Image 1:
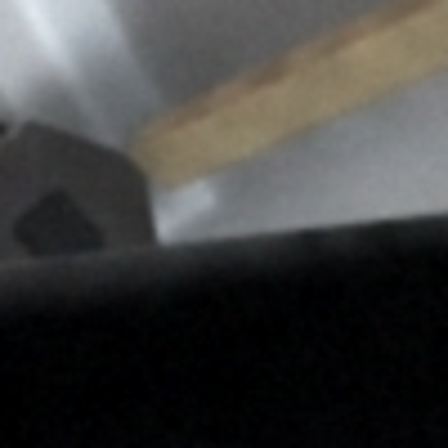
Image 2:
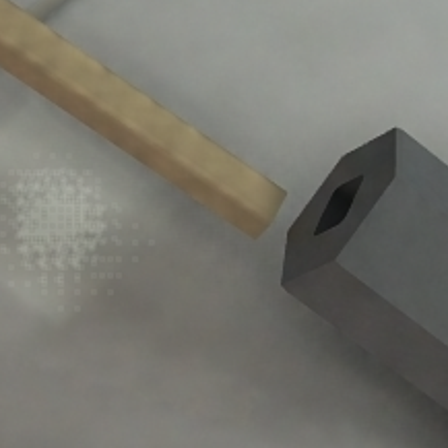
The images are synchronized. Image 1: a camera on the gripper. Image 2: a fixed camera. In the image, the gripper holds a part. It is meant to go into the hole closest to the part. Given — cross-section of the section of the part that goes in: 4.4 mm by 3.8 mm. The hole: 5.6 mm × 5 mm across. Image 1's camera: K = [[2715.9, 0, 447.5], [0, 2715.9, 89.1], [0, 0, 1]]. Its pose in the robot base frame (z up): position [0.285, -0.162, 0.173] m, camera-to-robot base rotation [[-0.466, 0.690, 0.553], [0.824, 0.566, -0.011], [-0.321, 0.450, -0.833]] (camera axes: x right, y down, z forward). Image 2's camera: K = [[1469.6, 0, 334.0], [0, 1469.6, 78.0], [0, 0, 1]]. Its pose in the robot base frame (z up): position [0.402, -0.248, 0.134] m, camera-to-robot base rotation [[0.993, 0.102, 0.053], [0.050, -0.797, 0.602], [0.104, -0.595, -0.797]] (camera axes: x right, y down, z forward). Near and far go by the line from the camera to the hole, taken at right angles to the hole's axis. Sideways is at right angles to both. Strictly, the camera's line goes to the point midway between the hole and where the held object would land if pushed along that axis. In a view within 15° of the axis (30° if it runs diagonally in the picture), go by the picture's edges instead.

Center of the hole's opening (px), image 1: x=59, y=235
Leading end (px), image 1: x=162, y=156
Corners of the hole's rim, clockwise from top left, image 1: x=8, y=228, x=57, y=183, x=109, y=242, x=61, y=288
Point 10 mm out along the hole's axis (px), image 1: x=108, y=214
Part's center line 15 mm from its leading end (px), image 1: x=271, y=104
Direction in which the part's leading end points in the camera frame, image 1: [-0.57, 0.25, 0.78]
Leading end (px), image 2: x=271, y=216
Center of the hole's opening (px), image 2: x=338, y=205
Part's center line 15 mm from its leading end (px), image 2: x=134, y=122
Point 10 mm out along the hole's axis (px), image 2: x=249, y=136
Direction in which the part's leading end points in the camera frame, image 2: [0.81, 0.57, 0.13]
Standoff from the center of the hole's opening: 1.8 mm
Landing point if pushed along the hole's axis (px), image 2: x=286, y=227
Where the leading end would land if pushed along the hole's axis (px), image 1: x=153, y=160
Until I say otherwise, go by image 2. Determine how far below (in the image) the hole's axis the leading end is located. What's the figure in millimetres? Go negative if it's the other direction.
4.3
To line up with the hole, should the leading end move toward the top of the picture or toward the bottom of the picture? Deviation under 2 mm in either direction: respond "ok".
Up
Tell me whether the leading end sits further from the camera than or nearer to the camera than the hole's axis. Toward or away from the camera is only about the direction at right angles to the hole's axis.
Further
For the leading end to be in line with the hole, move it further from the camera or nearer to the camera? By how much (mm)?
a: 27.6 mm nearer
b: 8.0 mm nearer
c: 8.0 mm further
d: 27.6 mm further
b
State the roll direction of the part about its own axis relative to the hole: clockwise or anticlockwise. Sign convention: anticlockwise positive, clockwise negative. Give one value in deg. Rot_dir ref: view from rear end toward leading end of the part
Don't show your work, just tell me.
9
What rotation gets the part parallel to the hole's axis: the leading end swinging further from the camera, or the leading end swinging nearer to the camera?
Further
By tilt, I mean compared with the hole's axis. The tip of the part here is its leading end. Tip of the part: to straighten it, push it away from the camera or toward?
Away
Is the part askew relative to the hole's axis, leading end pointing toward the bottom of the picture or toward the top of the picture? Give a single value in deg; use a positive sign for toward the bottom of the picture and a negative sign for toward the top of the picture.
-3
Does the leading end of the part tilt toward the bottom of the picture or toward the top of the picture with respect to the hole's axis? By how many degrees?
3° up
